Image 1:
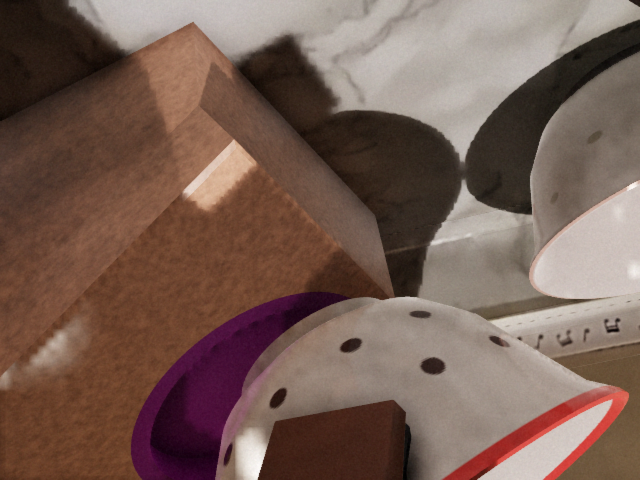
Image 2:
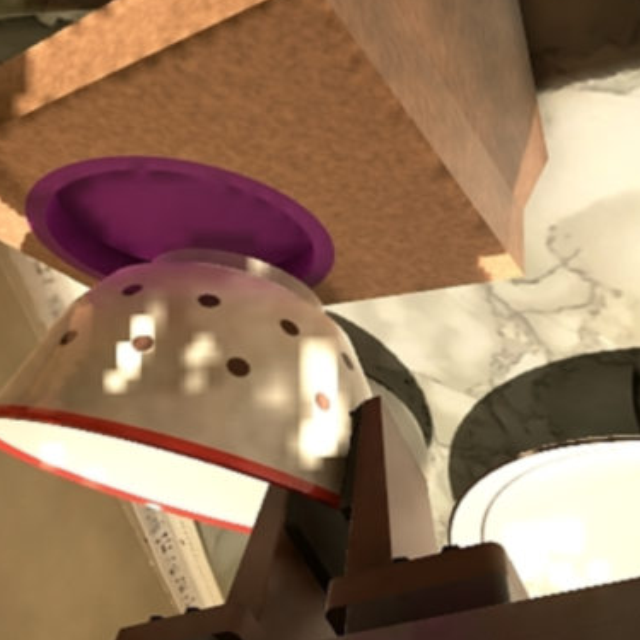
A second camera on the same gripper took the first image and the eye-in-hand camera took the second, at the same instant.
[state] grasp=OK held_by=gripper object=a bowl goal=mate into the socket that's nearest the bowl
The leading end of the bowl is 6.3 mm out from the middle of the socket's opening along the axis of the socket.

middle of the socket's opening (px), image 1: (266, 399)
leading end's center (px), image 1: (321, 359)
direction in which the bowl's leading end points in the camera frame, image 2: [0.26, -0.89, 0.37]
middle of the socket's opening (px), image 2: (180, 246)
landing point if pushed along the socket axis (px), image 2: (238, 276)
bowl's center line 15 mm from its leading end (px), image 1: (346, 398)
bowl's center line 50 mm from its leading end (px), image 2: (188, 456)
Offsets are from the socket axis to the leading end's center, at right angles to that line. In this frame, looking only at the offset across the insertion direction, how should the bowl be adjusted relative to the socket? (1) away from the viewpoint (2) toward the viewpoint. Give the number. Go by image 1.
1
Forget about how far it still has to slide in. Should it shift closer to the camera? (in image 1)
No
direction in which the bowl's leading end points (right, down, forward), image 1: [-0.50, -0.63, 0.59]
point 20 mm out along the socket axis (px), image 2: (168, 311)
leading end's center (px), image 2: (235, 295)
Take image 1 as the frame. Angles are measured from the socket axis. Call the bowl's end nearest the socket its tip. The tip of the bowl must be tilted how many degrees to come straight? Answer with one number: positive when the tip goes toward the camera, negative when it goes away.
-6°
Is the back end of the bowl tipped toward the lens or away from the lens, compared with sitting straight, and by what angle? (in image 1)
Away from the lens, 6°
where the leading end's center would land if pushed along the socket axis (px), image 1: (310, 346)
